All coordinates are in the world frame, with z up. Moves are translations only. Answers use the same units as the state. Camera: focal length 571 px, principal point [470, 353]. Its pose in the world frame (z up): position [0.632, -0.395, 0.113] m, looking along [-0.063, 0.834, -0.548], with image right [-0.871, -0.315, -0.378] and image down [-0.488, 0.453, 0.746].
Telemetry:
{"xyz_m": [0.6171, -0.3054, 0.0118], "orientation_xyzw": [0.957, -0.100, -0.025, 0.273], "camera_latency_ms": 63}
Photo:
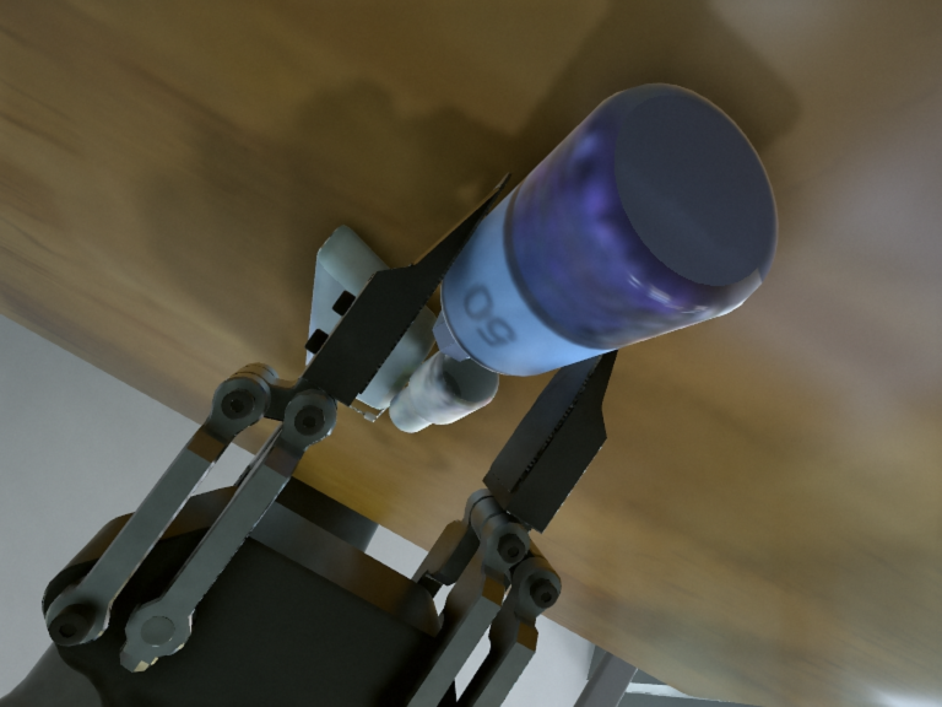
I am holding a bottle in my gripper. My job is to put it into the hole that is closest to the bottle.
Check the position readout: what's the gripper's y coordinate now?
-0.3054 m
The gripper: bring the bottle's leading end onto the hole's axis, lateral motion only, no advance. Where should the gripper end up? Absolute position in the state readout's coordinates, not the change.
[0.6073, -0.3033, 0.0180]
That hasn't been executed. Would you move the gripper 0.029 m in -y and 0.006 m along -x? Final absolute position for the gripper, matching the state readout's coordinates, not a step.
[0.6111, -0.3344, 0.0118]
